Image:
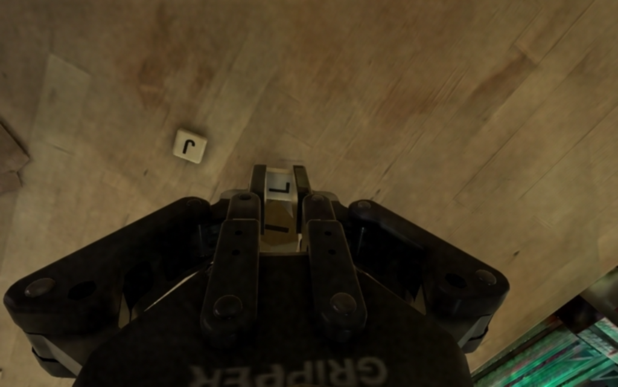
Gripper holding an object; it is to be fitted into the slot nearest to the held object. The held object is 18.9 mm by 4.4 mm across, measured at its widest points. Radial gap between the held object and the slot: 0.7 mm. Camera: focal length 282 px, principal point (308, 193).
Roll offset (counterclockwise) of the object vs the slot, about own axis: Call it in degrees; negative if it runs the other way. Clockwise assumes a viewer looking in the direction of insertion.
-2.5
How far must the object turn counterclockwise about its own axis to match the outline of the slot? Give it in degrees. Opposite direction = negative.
2.5
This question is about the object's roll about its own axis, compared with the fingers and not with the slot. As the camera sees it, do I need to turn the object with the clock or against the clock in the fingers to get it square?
against
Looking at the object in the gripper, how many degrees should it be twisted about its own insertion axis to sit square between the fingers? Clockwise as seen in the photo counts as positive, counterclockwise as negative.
-6.7°
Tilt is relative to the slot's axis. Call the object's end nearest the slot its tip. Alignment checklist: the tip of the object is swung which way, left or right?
right
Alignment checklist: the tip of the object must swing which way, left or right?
left
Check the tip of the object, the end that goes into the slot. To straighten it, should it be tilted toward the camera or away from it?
Toward the camera
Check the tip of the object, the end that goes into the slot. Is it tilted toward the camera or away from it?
Away from it
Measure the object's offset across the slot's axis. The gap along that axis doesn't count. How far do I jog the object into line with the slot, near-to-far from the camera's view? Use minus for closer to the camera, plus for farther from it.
+5 mm
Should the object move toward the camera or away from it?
away
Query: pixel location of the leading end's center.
(279, 198)
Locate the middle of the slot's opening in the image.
(273, 227)
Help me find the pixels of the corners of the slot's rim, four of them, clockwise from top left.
(257, 222), (289, 228), (288, 233), (256, 227)
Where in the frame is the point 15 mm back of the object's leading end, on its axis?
(280, 176)
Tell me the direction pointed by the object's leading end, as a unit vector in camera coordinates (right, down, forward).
[-0.09, 0.80, 0.59]
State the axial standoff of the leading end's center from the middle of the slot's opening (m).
0.024 m
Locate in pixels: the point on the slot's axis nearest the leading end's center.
(280, 194)
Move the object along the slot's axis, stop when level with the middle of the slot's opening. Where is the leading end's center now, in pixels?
(272, 232)
